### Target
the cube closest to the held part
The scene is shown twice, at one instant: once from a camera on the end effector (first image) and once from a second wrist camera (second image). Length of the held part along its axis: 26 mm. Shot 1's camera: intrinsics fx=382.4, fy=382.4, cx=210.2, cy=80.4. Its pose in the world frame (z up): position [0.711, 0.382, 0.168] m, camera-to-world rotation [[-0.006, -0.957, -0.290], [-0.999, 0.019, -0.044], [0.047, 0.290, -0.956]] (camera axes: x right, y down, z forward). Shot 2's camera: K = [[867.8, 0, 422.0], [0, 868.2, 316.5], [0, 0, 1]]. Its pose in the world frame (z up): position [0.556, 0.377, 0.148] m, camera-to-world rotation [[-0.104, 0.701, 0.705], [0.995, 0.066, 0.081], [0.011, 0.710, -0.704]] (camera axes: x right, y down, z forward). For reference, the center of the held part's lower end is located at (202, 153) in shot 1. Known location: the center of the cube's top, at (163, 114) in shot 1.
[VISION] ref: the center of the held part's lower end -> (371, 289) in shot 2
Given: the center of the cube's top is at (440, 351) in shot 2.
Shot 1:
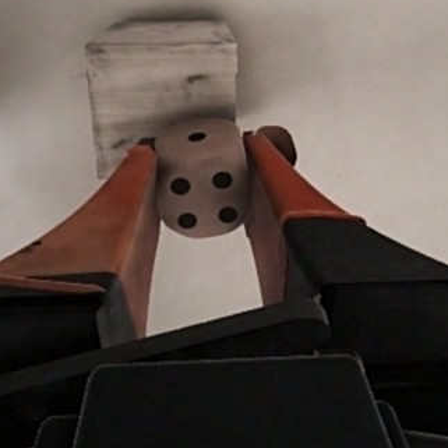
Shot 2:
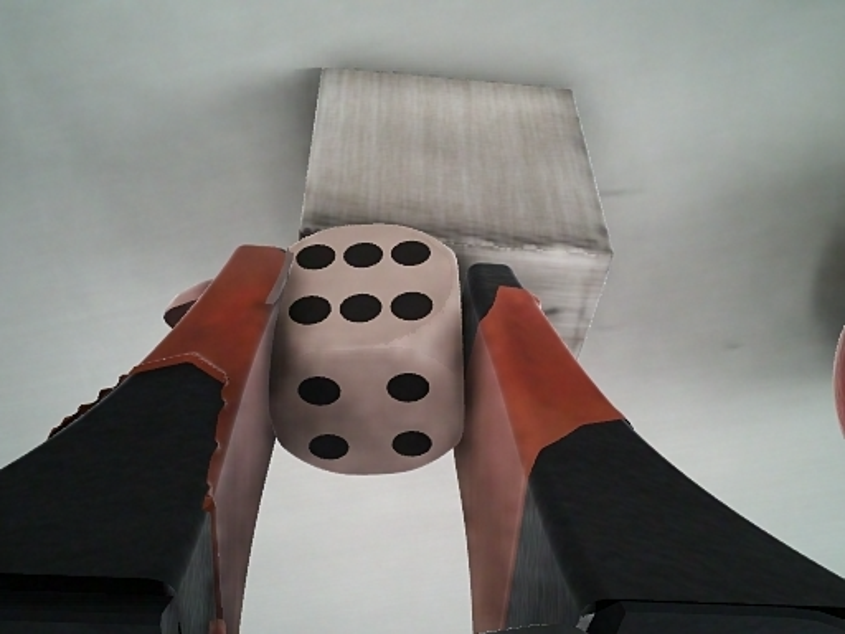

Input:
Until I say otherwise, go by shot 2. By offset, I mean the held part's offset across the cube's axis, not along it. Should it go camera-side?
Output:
No.

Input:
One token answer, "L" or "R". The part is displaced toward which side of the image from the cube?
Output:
L

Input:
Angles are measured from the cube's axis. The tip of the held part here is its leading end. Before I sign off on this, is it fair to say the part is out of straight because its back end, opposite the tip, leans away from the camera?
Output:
No

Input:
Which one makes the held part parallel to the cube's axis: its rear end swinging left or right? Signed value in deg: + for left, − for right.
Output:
1

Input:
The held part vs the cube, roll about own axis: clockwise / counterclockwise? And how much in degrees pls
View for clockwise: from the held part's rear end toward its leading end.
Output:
counterclockwise, 8°
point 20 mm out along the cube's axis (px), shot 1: (159, 141)
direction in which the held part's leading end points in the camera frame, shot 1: [-0.04, -0.33, 0.94]
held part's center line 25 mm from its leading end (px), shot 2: (367, 411)
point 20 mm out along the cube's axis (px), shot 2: (444, 448)
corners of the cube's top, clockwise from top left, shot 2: (297, 231), (617, 254), (551, 444), (296, 430)
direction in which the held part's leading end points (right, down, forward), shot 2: [-0.02, -0.68, 0.73]
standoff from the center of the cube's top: 0.8 mm
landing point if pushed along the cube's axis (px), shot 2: (371, 286)
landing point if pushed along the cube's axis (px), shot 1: (202, 152)
